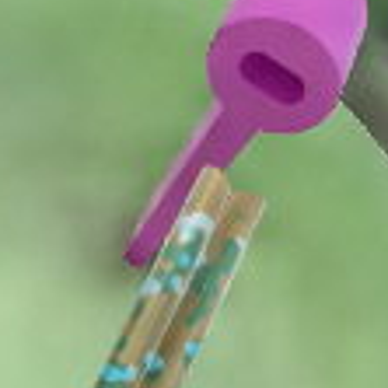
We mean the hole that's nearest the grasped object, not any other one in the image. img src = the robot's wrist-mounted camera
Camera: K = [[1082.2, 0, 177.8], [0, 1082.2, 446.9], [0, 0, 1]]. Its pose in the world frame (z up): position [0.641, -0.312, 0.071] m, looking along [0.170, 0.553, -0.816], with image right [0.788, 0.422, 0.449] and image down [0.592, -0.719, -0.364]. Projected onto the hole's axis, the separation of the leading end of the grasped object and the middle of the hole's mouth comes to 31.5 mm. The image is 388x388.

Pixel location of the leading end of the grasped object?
(234, 185)
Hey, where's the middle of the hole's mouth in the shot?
(272, 78)
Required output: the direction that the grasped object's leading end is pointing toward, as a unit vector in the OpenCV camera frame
[0.38, -0.84, 0.38]
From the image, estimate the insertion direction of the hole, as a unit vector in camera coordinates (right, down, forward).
[0.31, -0.80, 0.52]
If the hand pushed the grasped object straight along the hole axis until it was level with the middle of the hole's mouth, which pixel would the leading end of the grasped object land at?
(278, 81)
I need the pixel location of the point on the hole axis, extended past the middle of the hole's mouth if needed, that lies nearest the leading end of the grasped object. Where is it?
(228, 182)
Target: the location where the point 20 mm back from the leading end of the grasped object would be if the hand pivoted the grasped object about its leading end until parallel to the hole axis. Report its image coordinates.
(203, 261)
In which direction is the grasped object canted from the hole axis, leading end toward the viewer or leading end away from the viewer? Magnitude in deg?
9.1° toward
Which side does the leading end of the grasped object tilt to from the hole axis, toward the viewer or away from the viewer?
toward
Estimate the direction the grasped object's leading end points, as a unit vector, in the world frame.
[-0.14, 0.98, 0.16]
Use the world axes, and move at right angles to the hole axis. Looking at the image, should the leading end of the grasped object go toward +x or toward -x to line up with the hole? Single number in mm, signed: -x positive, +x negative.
1.3
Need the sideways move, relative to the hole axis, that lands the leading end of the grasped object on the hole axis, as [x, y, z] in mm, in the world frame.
[-1.3, -0.2, -0.2]
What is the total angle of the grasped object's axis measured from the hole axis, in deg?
9.4
